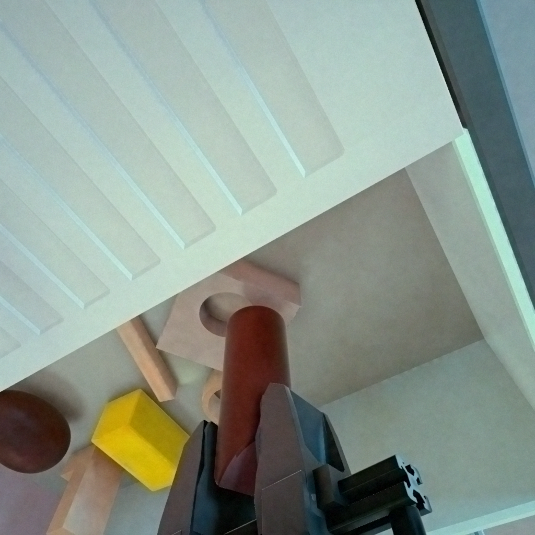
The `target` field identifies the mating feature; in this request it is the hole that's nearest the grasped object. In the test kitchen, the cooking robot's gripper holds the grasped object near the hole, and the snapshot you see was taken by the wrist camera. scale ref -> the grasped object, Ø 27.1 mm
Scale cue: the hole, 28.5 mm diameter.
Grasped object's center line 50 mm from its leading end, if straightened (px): (252, 417)
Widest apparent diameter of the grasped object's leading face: 59 px
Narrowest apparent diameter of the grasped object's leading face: 44 px
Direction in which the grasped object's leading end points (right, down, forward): [-0.03, -0.56, 0.83]
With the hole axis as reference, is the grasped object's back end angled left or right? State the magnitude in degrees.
Right, 2 degrees
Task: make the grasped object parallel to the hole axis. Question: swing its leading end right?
Yes
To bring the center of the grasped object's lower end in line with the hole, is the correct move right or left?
Left
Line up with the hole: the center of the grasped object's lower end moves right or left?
Left
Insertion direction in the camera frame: [0.00, -0.51, 0.86]
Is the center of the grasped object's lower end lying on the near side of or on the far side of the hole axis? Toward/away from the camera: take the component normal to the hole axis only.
Near side
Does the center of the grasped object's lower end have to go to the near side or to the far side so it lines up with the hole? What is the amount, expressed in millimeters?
Far side, 8.8 mm
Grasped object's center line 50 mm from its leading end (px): (256, 424)
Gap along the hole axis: 18.7 mm
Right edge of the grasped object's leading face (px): (285, 329)
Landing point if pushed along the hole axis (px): (257, 303)
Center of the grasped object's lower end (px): (256, 327)
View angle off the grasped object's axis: 43 degrees
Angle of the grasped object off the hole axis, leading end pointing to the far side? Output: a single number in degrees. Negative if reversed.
-4
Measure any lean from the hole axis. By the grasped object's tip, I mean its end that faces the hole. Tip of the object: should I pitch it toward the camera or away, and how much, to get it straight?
Away, 4°
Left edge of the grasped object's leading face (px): (226, 325)
